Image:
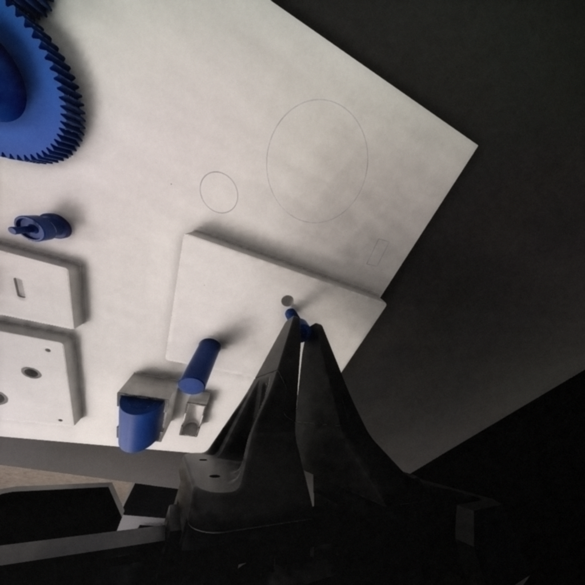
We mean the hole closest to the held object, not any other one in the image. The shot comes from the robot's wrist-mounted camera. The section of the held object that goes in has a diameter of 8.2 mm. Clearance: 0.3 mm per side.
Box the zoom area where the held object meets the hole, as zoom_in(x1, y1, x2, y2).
zoom_in(250, 260, 350, 360)
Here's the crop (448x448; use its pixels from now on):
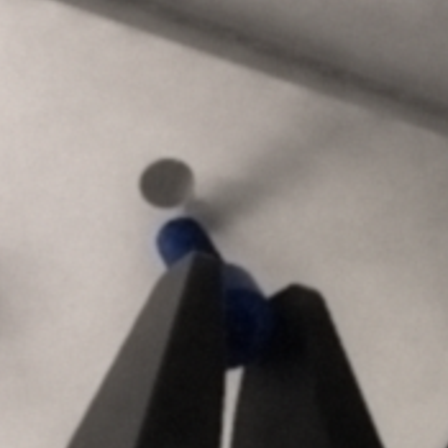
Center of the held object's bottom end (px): [179, 237]
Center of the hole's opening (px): [167, 184]
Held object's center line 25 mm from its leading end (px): [224, 316]
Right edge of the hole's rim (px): [195, 180]
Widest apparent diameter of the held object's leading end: 50 px
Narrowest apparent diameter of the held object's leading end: 43 px
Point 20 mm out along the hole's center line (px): [177, 251]
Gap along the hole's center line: 2.6 mm
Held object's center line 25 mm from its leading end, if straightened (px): [193, 334]
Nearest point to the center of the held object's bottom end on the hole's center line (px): [169, 192]
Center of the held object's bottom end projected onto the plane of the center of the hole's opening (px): [178, 229]
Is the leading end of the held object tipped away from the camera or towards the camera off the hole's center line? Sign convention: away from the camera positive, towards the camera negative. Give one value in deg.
4
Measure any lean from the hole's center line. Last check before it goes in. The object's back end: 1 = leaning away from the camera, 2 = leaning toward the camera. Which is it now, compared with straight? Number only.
2
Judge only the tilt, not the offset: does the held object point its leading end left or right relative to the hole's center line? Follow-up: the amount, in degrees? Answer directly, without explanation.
Left, 11°
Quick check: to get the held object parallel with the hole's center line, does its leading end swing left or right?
Right
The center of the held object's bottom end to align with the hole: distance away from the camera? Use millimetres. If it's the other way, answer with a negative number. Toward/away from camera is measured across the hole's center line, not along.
-8.8
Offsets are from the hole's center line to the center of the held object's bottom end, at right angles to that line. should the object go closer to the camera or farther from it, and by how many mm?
closer to the camera, 8.8 mm
